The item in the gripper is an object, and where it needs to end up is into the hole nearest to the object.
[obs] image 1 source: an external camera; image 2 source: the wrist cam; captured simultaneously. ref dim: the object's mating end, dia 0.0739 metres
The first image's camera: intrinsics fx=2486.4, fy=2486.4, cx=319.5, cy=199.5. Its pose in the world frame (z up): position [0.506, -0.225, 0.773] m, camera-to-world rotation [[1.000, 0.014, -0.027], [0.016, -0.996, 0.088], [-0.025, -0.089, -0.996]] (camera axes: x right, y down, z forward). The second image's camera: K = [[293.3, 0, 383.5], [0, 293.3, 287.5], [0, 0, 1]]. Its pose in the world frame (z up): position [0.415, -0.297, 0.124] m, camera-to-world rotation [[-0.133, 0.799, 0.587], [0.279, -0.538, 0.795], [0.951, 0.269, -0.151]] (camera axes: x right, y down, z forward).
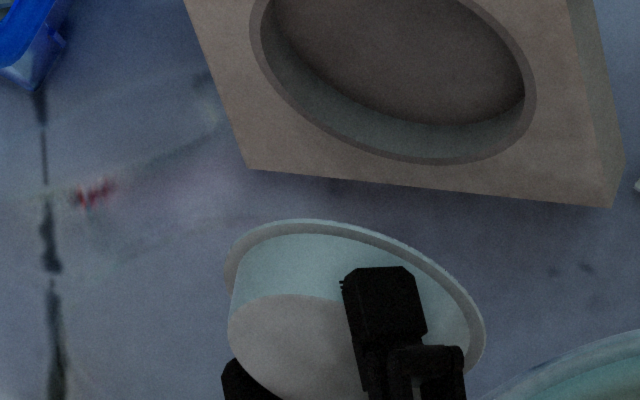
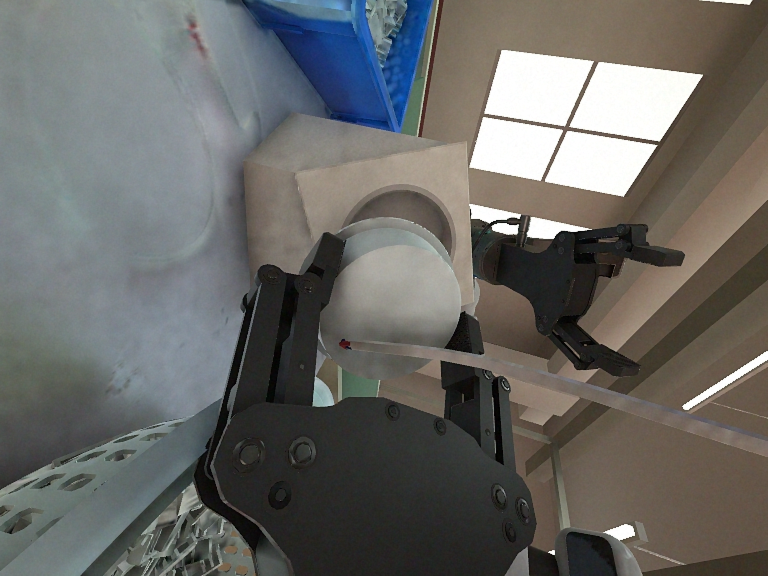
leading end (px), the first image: [355, 302]
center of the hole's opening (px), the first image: [391, 66]
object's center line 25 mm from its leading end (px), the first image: [326, 377]
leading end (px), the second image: [381, 298]
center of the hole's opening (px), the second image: [400, 250]
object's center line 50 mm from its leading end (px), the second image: [425, 361]
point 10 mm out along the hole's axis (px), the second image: [405, 254]
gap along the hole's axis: 58.1 mm
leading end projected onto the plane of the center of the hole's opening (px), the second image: [355, 264]
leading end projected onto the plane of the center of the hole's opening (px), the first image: [418, 140]
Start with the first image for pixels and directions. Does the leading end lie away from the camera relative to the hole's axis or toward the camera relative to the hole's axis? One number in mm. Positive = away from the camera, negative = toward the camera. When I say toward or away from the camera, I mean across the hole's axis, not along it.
26.9
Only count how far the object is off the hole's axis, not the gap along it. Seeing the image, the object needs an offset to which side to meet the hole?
The left
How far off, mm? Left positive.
-14.8 mm
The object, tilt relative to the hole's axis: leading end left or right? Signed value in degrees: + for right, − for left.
-0.8
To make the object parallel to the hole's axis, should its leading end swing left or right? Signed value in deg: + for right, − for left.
0.8
